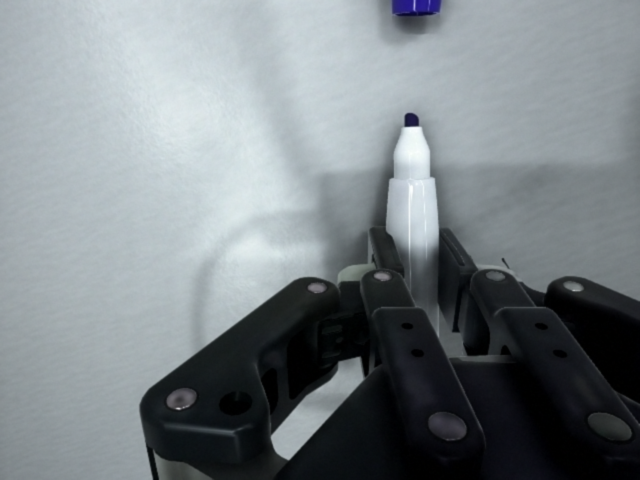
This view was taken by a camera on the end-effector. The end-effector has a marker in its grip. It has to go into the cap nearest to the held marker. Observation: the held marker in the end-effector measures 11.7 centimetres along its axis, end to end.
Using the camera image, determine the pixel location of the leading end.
(410, 112)

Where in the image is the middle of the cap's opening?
(415, 14)

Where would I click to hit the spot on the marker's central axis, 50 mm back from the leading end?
(410, 259)

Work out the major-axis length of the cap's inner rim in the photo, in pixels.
42 px

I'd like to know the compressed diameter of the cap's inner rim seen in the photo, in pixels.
4 px

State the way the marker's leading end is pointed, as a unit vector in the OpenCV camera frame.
[-0.04, -0.98, -0.17]

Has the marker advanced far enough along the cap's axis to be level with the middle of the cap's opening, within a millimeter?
no

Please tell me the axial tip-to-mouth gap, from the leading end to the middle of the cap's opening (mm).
29.5 mm

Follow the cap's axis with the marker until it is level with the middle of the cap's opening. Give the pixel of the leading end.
(415, 14)

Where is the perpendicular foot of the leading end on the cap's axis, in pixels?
(410, 113)

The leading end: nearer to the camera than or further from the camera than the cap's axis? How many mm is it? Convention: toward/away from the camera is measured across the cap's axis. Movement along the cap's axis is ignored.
Unclear from this view: probably between 0.0 mm and 14.0 mm further. A closer look or another angle would help.

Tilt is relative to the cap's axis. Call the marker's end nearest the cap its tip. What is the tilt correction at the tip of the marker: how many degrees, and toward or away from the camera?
10° toward the camera

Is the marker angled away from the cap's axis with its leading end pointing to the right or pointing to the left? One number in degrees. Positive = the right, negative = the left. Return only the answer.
-3
